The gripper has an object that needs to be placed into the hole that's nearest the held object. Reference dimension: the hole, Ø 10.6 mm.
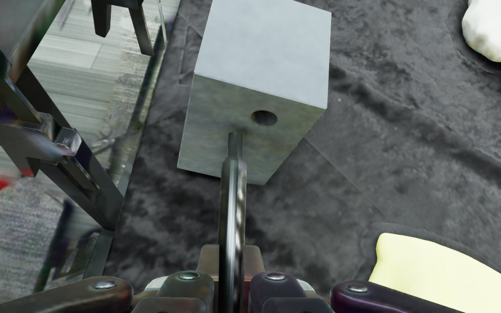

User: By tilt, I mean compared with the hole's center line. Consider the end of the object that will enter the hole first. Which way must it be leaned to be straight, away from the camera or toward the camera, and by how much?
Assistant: Away from the camera, 7°

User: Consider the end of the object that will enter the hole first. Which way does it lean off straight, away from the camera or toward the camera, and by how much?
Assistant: Toward the camera, 7°

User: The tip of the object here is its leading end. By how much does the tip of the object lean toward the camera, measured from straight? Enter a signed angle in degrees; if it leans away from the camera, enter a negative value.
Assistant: 7°

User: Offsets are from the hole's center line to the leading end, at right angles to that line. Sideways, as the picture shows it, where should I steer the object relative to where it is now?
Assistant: Further right

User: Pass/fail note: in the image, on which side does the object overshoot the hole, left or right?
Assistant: Left

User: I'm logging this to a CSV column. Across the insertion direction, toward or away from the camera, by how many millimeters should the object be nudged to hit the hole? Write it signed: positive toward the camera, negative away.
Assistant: 10.3

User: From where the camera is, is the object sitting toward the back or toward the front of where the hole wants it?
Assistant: back

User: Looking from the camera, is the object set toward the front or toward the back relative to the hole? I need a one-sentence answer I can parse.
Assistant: It is set toward the back.

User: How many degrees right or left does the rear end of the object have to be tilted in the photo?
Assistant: 7° left.
